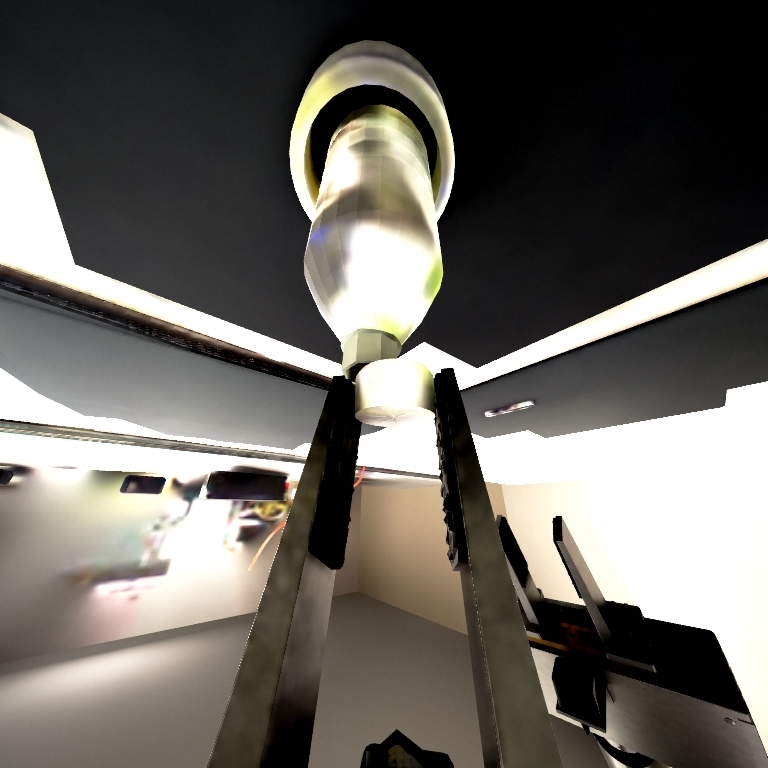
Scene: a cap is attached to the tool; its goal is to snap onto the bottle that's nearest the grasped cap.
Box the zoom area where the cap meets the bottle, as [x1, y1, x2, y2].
[280, 260, 480, 460]
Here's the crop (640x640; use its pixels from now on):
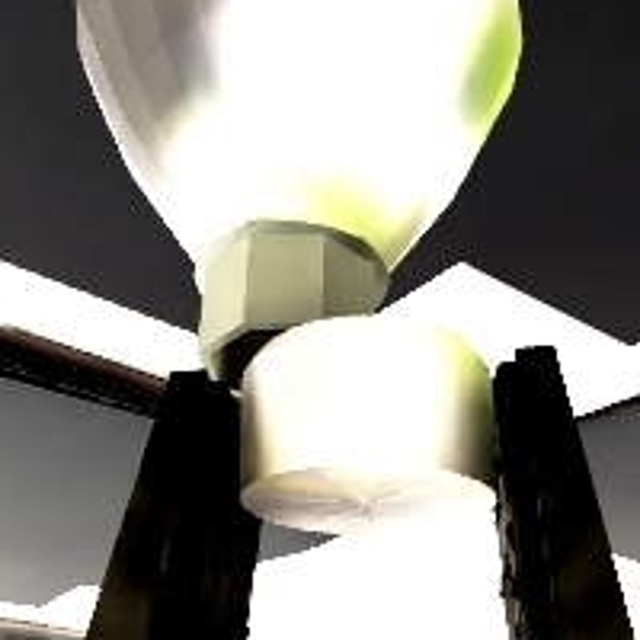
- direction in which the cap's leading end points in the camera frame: [0.01, -0.92, 0.40]
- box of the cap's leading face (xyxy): [247, 311, 487, 413]
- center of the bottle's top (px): [290, 368]
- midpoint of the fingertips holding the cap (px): [368, 433]
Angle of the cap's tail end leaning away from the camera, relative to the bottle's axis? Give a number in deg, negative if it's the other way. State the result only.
+3.4
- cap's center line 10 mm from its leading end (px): [367, 449]
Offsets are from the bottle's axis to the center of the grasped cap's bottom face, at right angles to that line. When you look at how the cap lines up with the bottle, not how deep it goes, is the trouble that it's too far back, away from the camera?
No
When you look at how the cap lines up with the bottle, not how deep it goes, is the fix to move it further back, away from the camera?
Yes
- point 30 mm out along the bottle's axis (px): [281, 608]
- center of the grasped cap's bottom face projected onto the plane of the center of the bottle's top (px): [366, 343]
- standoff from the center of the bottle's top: 3 mm
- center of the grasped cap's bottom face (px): [366, 369]
